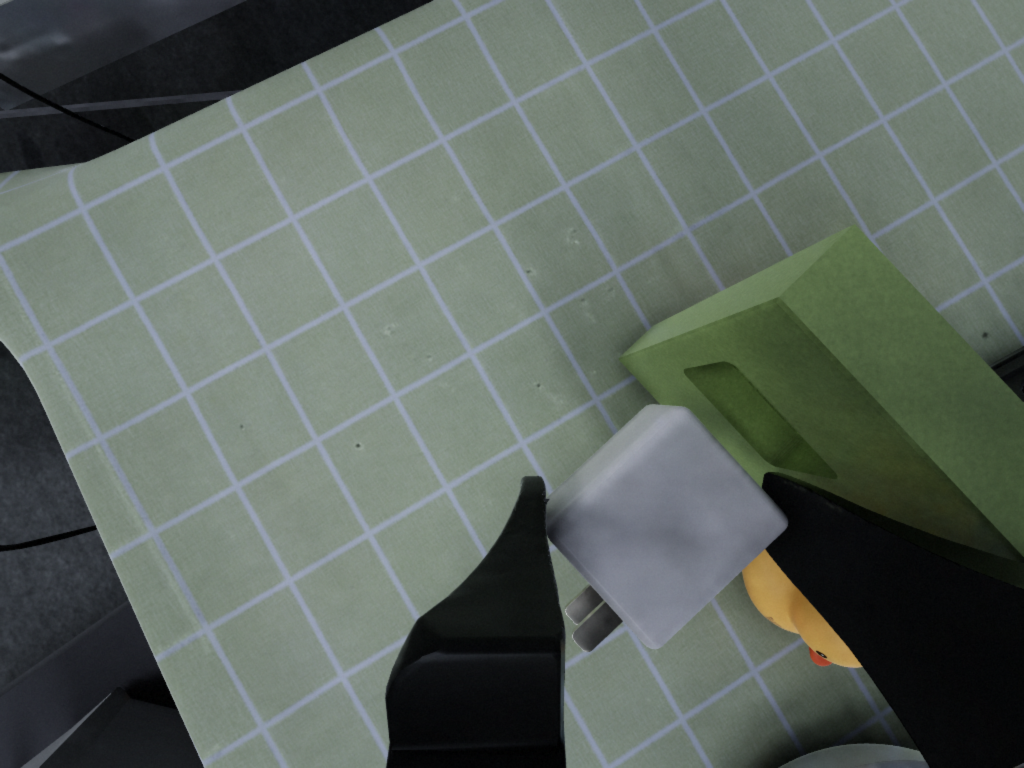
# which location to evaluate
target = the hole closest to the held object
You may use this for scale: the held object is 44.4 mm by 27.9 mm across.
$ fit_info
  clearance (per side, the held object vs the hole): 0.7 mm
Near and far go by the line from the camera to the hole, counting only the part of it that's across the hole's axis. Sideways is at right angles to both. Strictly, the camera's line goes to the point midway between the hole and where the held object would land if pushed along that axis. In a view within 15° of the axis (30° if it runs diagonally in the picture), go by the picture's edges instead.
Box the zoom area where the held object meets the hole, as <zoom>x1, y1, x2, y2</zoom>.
<zoom>450, 250, 900, 700</zoom>
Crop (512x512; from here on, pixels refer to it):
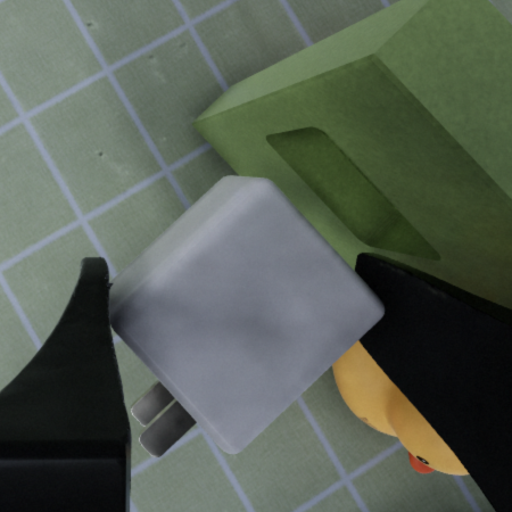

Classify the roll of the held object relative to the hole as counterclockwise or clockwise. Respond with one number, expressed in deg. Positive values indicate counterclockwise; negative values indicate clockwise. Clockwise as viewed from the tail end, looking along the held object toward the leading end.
-0.2

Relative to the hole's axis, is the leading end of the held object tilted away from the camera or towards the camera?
Towards

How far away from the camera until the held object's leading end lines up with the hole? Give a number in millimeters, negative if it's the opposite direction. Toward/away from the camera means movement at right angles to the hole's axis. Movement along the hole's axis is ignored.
4.1

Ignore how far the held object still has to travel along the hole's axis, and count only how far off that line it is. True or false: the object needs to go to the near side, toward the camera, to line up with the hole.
False

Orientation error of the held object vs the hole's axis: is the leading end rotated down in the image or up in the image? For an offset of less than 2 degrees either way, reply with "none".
none

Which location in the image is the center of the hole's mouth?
(343, 192)

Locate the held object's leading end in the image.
(302, 232)

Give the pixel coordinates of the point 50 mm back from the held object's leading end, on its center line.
(164, 361)

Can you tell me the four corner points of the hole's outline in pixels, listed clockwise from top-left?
(261, 136), (318, 125), (447, 263), (363, 245)

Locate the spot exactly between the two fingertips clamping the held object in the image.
(227, 285)

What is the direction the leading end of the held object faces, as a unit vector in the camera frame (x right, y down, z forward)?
[0.74, -0.67, 0.03]

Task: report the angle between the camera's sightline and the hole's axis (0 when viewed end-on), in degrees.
67.1 degrees

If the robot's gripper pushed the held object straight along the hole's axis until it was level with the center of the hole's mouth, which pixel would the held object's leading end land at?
(347, 187)

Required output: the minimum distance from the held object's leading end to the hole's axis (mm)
4.1 mm
